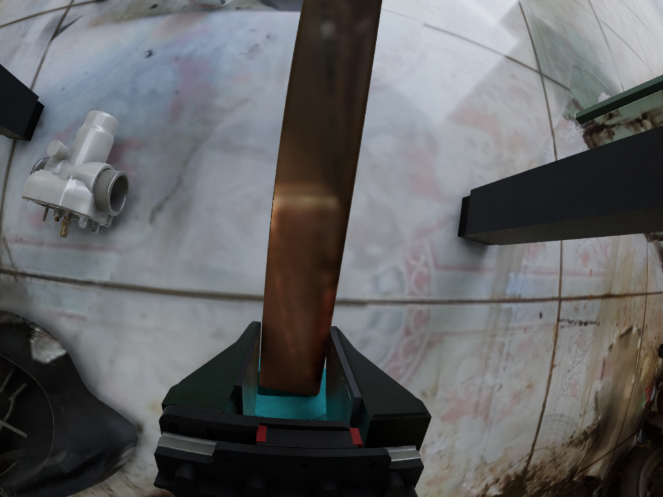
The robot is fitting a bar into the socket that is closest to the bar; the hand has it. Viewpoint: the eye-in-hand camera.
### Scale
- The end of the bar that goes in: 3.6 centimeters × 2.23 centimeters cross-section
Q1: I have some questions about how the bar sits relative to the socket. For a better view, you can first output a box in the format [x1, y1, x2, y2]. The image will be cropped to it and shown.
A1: [130, 110, 420, 400]
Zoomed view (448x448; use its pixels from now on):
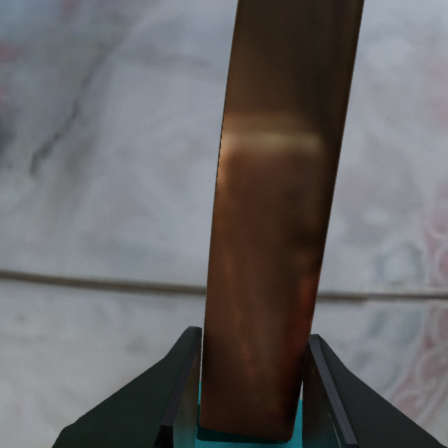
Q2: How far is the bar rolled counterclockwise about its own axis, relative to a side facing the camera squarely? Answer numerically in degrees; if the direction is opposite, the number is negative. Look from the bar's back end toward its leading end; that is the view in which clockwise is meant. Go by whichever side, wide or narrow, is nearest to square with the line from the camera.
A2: -4
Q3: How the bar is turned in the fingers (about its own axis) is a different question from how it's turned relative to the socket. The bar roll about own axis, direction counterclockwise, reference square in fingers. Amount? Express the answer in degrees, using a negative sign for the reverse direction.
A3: -7
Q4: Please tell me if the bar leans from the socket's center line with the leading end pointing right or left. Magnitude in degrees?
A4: 0°
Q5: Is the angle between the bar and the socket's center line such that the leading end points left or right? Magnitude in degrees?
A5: 0°
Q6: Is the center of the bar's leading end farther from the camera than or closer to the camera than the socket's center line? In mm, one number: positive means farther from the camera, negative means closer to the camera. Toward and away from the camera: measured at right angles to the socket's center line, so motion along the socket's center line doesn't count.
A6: +0.6
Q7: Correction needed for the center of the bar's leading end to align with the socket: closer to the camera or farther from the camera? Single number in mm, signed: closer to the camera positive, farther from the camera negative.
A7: +0.6
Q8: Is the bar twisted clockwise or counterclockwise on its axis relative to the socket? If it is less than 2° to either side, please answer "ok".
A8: clockwise
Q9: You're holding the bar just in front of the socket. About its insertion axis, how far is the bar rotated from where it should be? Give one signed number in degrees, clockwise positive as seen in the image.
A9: +10°
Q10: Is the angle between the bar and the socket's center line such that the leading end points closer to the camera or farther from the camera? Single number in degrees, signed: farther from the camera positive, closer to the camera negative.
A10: +1
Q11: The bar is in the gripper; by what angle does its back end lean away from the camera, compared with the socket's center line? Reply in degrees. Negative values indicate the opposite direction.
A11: -1
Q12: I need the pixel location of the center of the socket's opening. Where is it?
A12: (240, 423)
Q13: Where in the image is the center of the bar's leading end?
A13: (248, 417)
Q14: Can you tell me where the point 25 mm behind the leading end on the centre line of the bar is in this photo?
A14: (253, 367)
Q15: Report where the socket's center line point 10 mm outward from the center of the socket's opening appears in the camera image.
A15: (242, 404)
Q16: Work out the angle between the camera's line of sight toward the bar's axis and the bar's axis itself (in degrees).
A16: 49
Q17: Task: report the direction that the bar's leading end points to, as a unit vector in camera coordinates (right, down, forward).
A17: [-0.14, 0.95, 0.29]
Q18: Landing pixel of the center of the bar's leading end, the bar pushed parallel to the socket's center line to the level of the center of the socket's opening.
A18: (247, 423)
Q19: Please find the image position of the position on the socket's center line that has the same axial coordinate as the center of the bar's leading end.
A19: (241, 417)
